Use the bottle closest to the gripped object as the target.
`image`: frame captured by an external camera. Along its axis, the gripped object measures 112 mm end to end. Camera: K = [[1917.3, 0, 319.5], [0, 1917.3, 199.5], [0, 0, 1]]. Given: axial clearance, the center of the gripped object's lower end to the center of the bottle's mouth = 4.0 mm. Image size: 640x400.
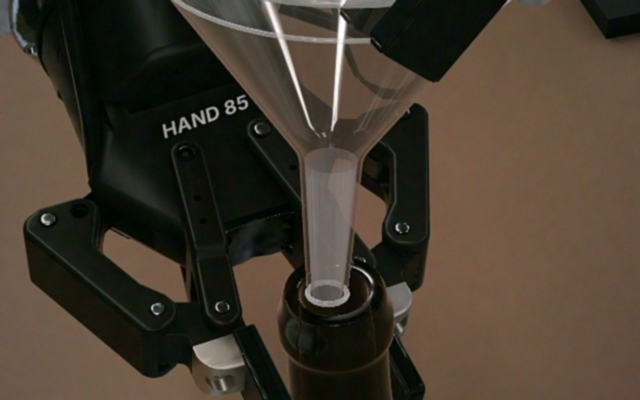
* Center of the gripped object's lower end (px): [327, 295]
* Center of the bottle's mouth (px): [333, 289]
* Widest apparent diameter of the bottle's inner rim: 72 px
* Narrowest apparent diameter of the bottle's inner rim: 50 px
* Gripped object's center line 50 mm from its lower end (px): [331, 135]
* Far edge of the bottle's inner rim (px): [332, 264]
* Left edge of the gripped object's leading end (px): [304, 295]
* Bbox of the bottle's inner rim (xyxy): [297, 264, 369, 314]
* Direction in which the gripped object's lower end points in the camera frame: [-0.02, 0.86, 0.51]
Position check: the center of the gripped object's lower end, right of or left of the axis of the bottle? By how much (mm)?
Left, 1.9 mm
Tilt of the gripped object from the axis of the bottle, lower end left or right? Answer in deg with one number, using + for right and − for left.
-4
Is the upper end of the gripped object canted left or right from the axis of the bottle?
Right
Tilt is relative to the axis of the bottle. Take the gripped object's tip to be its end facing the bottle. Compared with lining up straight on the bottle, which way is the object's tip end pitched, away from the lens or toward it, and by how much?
Toward the lens, 10°
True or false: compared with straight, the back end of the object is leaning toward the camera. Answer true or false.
false
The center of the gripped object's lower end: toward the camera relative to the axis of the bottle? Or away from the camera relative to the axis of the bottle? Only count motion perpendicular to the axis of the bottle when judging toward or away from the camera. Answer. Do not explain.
Toward
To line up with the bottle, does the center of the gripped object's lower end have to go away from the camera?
Yes
